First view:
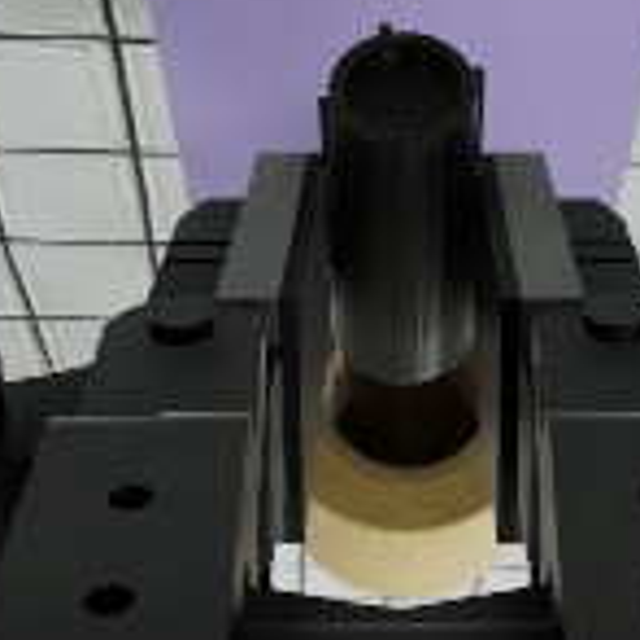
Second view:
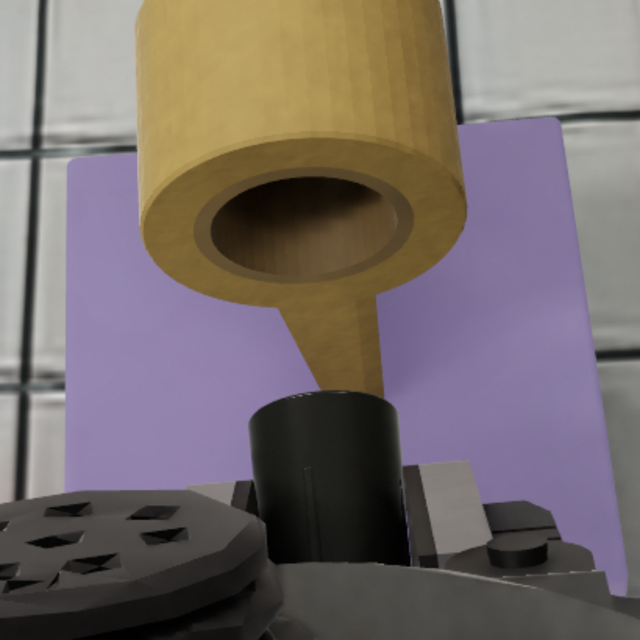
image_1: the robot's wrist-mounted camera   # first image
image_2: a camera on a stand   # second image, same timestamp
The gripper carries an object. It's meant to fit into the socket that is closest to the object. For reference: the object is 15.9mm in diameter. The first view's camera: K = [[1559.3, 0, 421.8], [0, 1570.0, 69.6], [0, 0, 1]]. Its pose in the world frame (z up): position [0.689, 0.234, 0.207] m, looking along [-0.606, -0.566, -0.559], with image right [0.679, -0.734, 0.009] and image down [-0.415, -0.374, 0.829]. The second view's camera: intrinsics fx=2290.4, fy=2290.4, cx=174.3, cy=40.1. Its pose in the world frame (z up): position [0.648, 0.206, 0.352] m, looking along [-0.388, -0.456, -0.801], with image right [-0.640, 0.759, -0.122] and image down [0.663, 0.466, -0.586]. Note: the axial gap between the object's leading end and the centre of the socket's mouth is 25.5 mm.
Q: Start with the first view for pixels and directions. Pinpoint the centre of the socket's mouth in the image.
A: [407, 386]

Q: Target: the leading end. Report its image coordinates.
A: [403, 320]

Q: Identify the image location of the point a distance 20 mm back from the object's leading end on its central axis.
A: [403, 220]

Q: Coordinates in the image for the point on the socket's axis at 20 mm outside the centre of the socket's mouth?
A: [408, 317]

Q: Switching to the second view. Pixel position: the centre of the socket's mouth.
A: [303, 227]

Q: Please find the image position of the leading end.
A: [322, 418]

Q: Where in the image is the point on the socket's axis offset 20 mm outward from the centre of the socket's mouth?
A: [316, 385]

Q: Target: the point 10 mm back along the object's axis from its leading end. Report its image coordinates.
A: [330, 509]

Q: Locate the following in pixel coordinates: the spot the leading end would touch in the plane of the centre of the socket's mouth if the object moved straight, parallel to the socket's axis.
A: [306, 213]

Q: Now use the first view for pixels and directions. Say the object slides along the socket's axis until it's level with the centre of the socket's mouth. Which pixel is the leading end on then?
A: [403, 408]

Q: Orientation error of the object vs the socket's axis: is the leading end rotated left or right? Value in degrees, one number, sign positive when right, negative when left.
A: 0

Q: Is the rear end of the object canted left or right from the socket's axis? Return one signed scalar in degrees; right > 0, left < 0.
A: 0

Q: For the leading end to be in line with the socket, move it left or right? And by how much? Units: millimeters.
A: Right, 0.5 mm

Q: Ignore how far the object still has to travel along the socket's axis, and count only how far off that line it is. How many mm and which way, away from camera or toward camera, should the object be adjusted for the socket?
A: 2.9 mm away from the camera.

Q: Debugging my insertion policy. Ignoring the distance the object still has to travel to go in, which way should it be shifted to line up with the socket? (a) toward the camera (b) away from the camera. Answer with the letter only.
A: b

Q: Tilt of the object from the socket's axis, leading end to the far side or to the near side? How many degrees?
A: Near side, 5°

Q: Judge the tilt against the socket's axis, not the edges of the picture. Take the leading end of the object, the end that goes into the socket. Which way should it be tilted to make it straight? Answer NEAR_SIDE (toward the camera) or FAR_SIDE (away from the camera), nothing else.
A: FAR_SIDE
